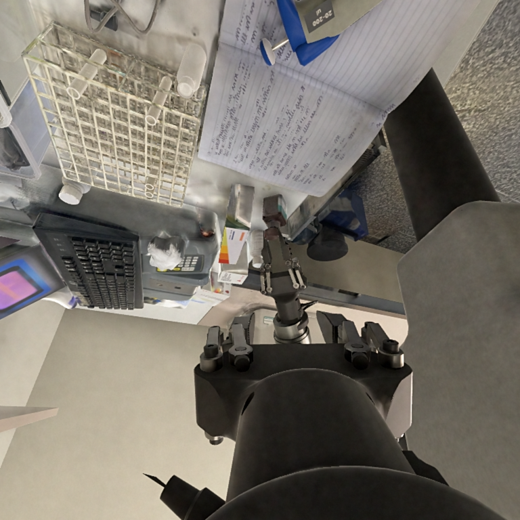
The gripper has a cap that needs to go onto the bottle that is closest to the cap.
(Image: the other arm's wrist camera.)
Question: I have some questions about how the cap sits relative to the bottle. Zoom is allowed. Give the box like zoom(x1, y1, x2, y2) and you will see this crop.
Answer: zoom(220, 200, 320, 300)
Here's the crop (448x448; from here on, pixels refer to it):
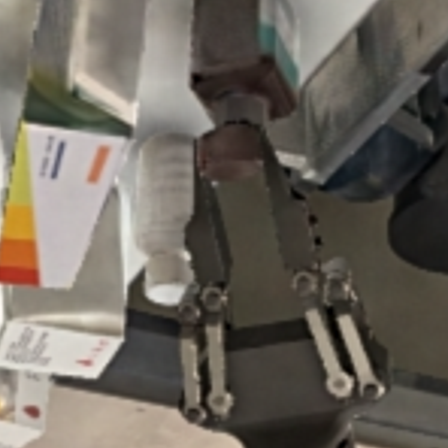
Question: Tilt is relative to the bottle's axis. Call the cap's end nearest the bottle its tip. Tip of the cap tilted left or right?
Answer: Left
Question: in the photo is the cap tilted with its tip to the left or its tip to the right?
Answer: left
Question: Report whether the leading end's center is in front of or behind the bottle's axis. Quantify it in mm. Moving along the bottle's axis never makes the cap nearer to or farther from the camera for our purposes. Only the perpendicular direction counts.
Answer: In front, 3.7 mm
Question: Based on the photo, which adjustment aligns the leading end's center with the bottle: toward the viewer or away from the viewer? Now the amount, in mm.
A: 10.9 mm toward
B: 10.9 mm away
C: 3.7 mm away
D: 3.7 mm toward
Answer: C
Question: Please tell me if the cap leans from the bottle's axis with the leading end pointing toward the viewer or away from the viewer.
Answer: Toward
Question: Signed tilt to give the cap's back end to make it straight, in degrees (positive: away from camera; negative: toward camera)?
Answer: -13.2°
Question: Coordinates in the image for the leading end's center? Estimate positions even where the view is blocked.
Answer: [230, 137]
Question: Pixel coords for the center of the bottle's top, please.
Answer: [241, 134]
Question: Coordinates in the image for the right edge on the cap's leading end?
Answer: [263, 134]
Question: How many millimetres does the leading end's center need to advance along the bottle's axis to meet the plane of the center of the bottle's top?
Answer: 3.9 mm
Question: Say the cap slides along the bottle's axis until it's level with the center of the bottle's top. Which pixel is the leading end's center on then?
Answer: [230, 129]
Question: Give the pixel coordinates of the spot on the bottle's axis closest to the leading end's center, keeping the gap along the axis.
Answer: [241, 142]
